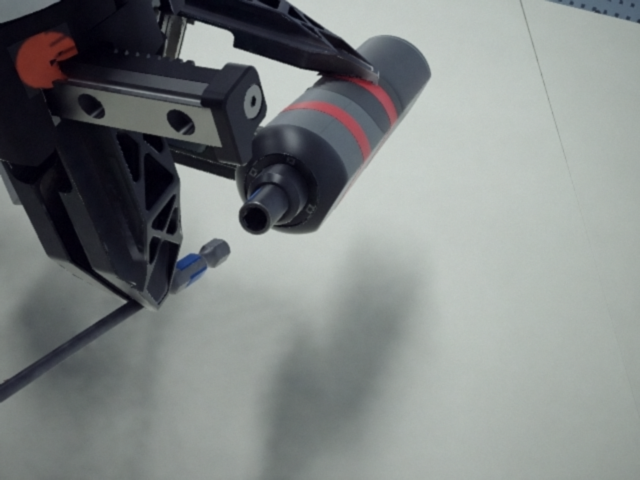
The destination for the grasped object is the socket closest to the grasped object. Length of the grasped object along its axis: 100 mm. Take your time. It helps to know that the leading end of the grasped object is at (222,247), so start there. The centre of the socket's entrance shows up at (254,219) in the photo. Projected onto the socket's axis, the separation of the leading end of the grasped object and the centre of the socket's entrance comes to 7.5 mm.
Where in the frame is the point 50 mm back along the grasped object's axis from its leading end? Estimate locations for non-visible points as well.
(110,321)

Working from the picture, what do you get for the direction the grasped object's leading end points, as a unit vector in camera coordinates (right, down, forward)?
[0.48, -0.36, 0.80]

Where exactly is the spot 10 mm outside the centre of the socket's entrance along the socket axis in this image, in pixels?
(242,231)

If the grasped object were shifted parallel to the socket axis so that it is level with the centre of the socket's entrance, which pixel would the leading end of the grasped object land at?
(231,238)

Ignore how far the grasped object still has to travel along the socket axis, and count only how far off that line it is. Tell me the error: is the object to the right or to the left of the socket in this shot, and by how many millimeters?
To the left, 7.3 millimeters

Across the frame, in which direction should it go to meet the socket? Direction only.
right

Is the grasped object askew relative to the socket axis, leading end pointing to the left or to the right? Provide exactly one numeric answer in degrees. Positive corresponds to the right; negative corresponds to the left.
13

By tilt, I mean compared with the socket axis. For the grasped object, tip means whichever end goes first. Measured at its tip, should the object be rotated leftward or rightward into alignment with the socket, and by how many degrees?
Leftward, 13°

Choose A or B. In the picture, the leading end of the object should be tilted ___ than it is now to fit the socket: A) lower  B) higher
A

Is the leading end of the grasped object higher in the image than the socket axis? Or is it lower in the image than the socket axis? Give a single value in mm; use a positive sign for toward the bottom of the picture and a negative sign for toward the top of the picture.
6.7
